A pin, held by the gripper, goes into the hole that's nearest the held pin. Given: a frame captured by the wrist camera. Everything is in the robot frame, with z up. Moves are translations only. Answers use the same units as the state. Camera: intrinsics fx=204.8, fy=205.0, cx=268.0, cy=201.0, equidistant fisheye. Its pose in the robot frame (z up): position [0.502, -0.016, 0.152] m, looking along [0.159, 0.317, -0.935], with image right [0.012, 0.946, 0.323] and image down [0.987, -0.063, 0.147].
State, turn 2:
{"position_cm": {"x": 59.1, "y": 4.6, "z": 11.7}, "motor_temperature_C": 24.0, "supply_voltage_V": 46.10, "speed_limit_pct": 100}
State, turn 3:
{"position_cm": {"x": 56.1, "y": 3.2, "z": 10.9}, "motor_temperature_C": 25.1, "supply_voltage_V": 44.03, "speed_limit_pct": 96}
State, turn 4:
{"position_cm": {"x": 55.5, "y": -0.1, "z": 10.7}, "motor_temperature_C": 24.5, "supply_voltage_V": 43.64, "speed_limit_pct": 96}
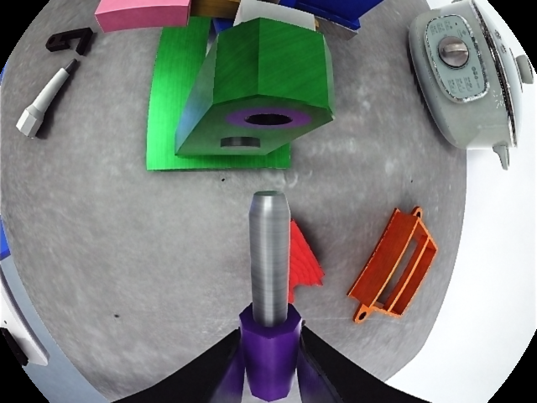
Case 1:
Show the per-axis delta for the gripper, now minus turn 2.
{"x": -3.6, "y": -4.7, "z": -1.0}
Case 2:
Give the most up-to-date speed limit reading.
96%
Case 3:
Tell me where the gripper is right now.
{"x": 55.5, "y": -0.1, "z": 10.7}
